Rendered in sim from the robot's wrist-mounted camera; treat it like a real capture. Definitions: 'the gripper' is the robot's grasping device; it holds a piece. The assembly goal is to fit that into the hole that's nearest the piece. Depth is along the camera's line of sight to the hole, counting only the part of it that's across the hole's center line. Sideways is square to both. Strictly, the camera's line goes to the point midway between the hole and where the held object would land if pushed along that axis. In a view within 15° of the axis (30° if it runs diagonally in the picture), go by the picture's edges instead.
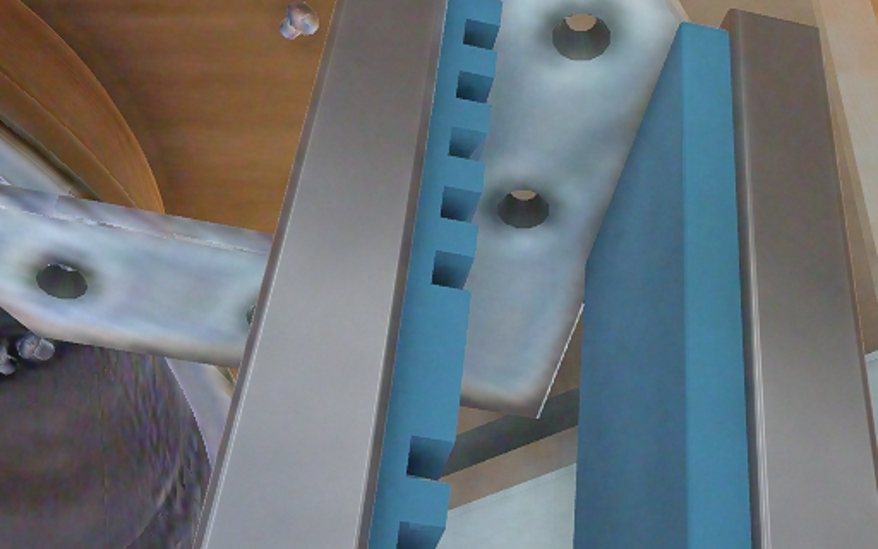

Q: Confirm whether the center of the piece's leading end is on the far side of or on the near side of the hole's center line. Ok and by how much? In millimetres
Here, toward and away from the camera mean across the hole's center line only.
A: Near side, 0.2 mm

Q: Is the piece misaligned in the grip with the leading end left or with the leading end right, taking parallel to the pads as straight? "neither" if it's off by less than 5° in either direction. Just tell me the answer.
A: Right

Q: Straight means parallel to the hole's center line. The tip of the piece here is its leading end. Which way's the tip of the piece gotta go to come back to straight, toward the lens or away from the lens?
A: Toward
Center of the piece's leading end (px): (538, 411)
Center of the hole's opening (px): (543, 419)
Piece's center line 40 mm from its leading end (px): (209, 57)
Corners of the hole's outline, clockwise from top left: (344, 479), (773, 309), (778, 348), (336, 518)
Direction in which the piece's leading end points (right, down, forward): [0.50, 0.66, 0.56]
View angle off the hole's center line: 51°
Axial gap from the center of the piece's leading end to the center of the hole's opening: 1.1 mm
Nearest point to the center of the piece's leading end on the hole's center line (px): (536, 411)
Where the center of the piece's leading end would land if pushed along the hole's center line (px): (545, 418)
